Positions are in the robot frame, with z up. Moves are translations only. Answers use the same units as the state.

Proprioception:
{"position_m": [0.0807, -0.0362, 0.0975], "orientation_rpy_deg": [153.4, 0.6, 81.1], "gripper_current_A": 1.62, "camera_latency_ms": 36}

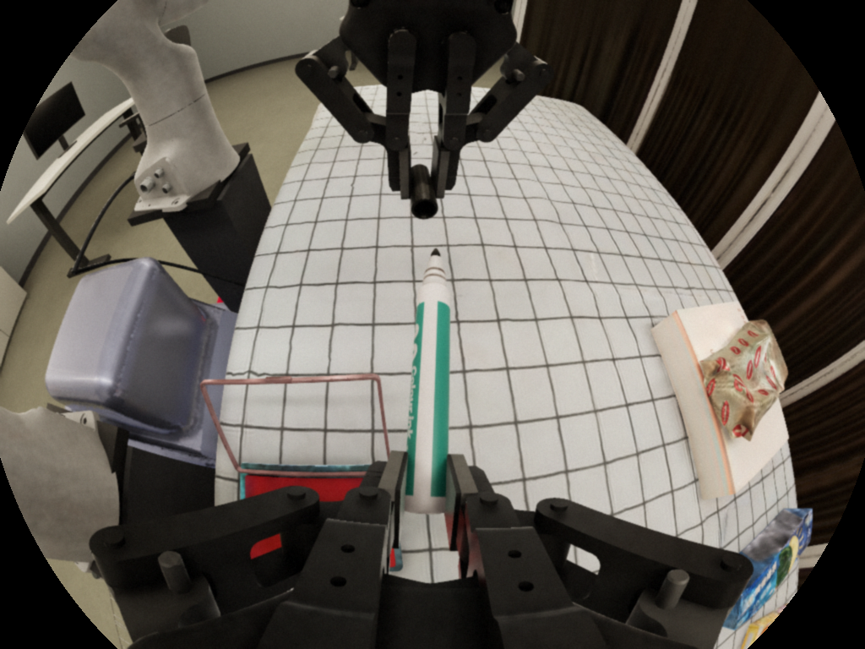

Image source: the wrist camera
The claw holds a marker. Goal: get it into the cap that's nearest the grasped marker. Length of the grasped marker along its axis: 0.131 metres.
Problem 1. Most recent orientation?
[153.4, 0.6, 81.1]
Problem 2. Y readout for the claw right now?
-0.0362
